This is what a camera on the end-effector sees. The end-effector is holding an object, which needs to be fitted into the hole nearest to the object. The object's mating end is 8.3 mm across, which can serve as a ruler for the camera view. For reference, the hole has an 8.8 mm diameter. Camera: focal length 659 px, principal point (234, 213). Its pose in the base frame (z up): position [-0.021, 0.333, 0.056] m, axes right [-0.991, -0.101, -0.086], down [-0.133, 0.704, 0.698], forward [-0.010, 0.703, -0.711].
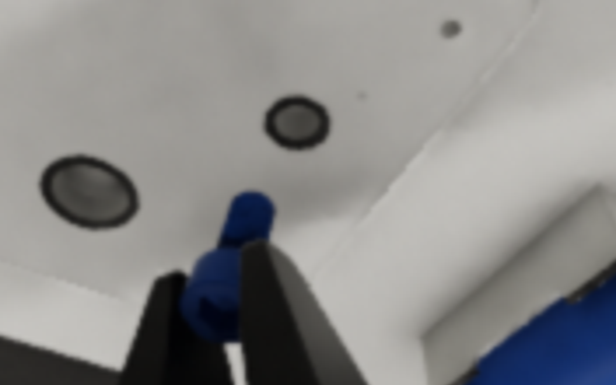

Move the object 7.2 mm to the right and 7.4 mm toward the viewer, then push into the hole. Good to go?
No. Swing the object's back end 6 deg to the right and 10 deg away from the viewer, pivoting on its leading end. Then make that move, and guide it straight in.
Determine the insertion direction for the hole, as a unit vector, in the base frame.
[0.00, 0.00, -1.00]
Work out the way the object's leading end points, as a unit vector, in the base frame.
[-0.12, 0.17, -0.98]
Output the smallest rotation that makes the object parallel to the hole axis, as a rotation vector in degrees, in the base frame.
[-10, -7, 0]
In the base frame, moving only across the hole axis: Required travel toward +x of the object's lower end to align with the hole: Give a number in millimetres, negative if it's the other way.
-6.5
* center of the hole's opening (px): (297, 124)
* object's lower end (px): (253, 208)
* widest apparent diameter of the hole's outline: 46 px
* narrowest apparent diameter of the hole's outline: 37 px
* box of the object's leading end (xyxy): [231, 188, 275, 226]
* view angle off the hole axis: 37 deg
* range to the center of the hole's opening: 12.9 cm
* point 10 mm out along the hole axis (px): (296, 157)
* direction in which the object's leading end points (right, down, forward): [0.18, -0.55, 0.82]
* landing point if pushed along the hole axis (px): (258, 151)
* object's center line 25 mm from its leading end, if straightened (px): (242, 318)
